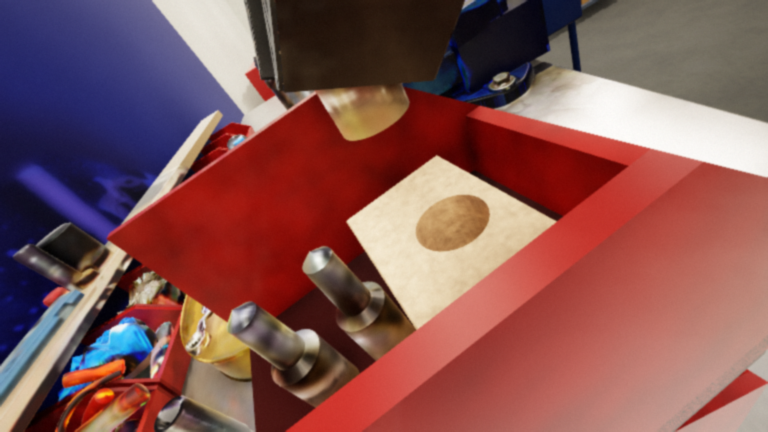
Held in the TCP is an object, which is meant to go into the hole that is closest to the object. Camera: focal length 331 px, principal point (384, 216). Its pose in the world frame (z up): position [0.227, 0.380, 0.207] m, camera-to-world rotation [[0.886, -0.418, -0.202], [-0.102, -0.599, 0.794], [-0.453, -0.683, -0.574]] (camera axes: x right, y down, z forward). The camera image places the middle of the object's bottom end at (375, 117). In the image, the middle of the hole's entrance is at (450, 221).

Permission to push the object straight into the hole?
No. Move the object 4.1 mm to the right and 4.7 mm toward the viewer. Then slide it straight in.
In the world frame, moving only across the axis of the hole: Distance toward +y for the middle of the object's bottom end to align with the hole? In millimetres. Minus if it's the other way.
-4.4
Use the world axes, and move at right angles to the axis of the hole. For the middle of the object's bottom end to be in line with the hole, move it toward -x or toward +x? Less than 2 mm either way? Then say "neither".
+x
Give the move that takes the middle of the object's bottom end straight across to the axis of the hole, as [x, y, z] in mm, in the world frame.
[4.4, -4.4, 0.0]
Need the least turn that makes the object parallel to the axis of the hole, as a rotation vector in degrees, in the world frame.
[-1, -1, 0]
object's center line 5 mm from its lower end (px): (363, 95)
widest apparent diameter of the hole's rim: 78 px
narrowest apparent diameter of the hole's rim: 51 px
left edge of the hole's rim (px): (416, 238)
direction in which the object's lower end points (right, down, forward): [0.44, 0.68, 0.59]
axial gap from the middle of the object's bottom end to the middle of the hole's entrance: 29.7 mm
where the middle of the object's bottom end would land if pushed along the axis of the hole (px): (430, 217)
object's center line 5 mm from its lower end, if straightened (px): (363, 95)
